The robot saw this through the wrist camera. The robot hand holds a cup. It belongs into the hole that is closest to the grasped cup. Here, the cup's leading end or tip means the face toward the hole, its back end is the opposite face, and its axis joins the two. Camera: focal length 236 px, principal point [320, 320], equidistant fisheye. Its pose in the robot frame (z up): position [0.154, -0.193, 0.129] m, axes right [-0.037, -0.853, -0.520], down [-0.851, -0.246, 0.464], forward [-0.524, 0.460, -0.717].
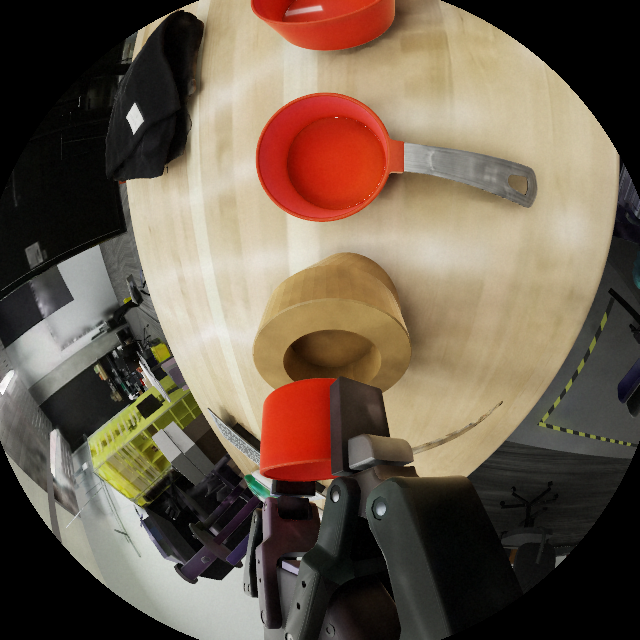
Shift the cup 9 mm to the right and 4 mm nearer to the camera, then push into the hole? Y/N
No. Tilt the cup's back end 8° to the left and 4° nearer to the camera, pivoting on its leading end. Then make that move, and slide it straight in.

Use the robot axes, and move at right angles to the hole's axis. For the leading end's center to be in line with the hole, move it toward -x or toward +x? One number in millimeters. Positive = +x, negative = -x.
4

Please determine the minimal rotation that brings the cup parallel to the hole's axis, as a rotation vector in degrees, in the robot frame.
[-7, 4, 1]

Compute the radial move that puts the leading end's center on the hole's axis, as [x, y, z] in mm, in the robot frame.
[4.0, -7.8, -3.8]

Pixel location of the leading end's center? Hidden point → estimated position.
[314, 402]

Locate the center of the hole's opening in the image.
[332, 366]

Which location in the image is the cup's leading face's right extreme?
[363, 397]

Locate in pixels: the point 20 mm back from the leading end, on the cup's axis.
[319, 440]

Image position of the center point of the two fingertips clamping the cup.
[320, 409]

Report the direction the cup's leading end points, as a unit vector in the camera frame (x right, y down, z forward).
[-0.11, -0.68, 0.72]

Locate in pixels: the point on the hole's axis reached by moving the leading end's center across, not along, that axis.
[332, 398]
